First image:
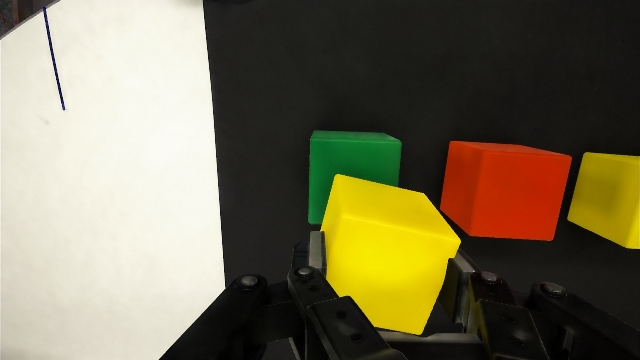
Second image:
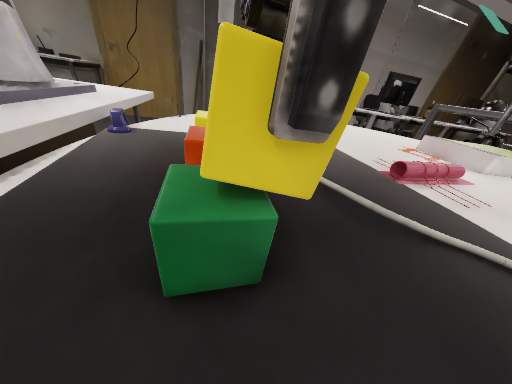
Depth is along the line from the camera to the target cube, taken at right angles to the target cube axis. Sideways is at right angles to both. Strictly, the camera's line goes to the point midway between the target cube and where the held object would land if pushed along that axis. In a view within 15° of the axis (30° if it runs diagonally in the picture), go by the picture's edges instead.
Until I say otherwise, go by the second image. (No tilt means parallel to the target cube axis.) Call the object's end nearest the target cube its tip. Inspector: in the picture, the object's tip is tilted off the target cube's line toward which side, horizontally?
Left
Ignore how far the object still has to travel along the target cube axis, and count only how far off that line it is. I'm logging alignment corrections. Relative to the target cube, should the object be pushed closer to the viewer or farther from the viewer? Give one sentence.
It should be pushed closer to the viewer.
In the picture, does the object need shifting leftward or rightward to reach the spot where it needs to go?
It needs shifting leftward.
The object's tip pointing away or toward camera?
toward
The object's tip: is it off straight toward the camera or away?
Toward, by 2°.
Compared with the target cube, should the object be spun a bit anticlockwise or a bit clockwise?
anticlockwise
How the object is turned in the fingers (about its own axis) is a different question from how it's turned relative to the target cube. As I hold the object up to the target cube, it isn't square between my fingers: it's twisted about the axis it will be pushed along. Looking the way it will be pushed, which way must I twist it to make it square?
Counterclockwise
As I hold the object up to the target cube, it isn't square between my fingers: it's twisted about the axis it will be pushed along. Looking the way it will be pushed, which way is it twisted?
Clockwise
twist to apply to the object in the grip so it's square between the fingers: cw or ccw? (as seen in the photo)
ccw
